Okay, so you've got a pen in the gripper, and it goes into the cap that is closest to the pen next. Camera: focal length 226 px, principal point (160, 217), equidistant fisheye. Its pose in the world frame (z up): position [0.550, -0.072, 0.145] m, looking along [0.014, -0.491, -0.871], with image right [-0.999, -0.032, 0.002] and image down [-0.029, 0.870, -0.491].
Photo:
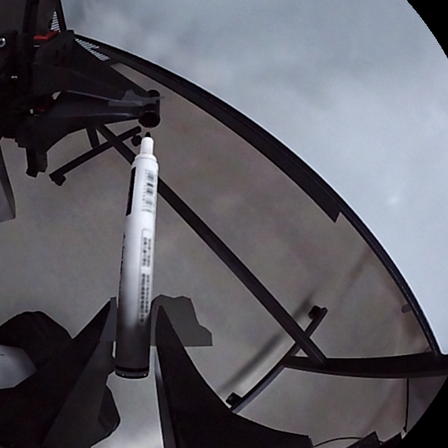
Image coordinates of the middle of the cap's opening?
(149, 119)

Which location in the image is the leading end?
(148, 132)

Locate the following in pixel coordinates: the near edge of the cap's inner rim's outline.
(150, 112)

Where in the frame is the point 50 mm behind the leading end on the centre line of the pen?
(141, 201)

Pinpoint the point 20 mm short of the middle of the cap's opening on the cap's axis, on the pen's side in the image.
(147, 137)

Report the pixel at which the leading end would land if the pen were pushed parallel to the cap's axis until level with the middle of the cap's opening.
(149, 123)

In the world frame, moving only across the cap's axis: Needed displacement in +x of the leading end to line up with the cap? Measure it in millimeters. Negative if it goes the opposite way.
0

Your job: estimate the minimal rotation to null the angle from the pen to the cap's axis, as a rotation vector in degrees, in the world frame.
[10, 0, 0]

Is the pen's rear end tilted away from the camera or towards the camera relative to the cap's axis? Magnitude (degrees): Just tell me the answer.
away, 10°

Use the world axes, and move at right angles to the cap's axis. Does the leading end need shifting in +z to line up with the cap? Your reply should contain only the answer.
yes

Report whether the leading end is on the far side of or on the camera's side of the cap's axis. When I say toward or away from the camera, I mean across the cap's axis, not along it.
far side

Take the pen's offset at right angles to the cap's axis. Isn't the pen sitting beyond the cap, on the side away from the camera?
Yes

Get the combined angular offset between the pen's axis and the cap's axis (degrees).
10°
